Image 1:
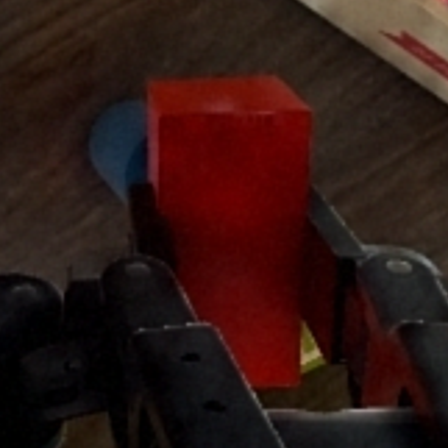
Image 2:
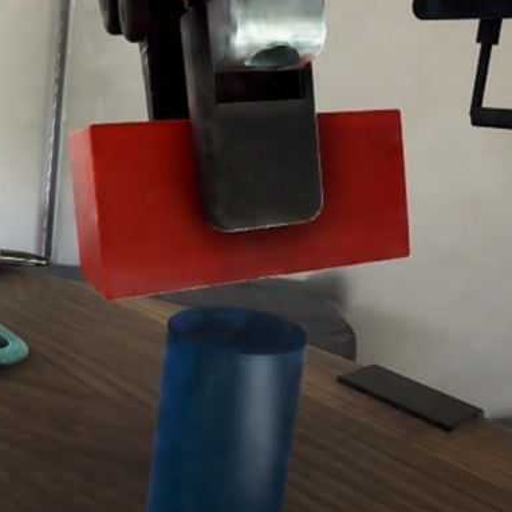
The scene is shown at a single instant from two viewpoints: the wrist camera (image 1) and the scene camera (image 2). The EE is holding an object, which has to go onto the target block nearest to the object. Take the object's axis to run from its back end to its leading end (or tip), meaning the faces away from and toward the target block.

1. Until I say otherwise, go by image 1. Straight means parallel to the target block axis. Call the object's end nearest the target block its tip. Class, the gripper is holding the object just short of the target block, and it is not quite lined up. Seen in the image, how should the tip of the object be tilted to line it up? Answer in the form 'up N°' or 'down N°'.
down 9°
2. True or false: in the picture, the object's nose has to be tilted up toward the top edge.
False
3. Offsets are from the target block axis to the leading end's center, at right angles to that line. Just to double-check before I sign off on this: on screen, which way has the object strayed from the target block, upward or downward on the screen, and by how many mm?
Downward, 1.7 mm
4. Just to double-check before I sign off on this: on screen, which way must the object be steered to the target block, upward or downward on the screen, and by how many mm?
Upward, 1.7 mm
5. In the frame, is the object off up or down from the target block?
down
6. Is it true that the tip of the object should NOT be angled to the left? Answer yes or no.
no
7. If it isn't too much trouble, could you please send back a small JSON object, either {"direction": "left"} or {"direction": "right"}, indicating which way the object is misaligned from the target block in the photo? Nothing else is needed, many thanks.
{"direction": "right"}
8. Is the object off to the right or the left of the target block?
It's off to the right.
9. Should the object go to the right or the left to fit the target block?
It should go to the left.
